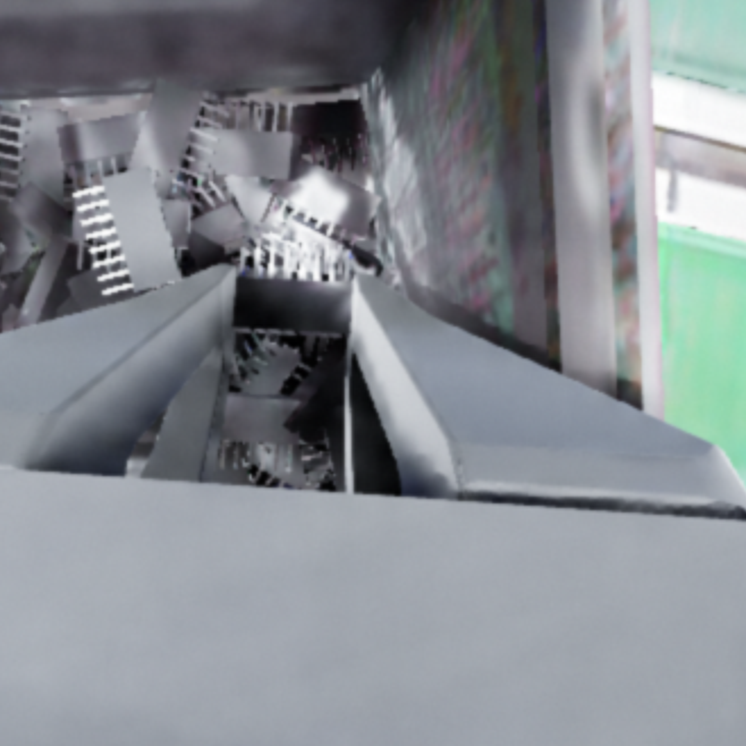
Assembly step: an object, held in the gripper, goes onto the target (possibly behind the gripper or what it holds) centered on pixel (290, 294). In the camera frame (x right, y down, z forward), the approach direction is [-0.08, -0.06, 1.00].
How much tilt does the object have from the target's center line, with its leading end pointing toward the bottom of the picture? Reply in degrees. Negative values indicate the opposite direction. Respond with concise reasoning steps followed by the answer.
Leading end at (295, 294)
10 mm back along its center line: (286, 281)
If it were straight, that would be at (301, 295)
The difference has a component of 13.9 px toward the top of the picture
At about 6.35 px/mm, that's 13.9 / 6.35 = 2.2 mm
Its back end leans asin(2.2 / 10) = 13° that way, so its leading end points toward the bottom of the picture
So: 13
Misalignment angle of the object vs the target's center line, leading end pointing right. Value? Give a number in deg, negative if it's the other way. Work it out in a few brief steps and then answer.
Leading end at (295, 294)
10 mm back along its center line: (286, 281)
If it were straight, that would be at (301, 295)
The difference has a component of 14.5 px left
At about 6.32 px/mm, that's 14.5 / 6.32 = 2.3 mm
Its back end leans asin(2.3 / 10) = 13° that way, so its leading end points right
So: 13
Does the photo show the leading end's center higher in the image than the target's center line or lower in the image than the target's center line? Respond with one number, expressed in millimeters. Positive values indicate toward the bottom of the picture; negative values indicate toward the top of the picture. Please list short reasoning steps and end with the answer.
Leading end at (295, 294), target at (290, 294)
Gap along the axis ≈ 8.8 mm
Pushed straight on, it lands at (291, 293)
Its miss has a component of 0.8 px toward the top of the picture
Scale that way ≈ 5.46 px/mm
Offset = 0.8 / 5.46 = 0.1 mm
So: -0.1
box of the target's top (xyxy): [232, 266, 348, 322]
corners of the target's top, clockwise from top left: (235, 266), (348, 274), (344, 322), (232, 313)
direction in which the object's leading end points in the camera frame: [0.15, 0.16, 0.98]
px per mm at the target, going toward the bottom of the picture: 5.5
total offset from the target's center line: 0.2 mm
